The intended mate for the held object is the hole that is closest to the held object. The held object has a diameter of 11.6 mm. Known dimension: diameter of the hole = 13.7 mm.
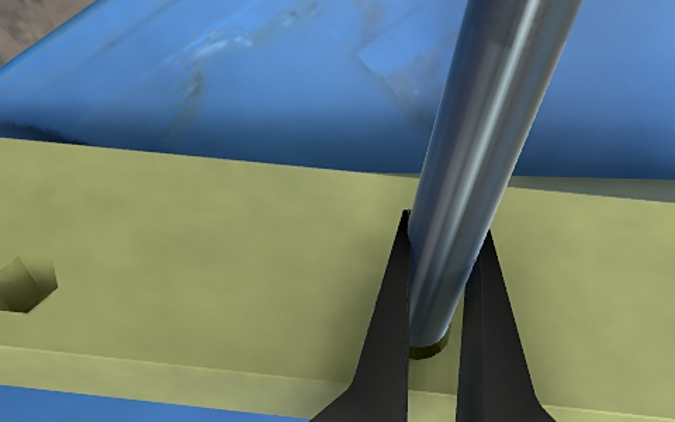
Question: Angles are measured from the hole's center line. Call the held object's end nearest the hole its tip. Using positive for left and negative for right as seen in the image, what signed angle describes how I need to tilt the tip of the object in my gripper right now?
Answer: -5°
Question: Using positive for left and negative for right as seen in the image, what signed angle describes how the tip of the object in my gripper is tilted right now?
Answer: 5°
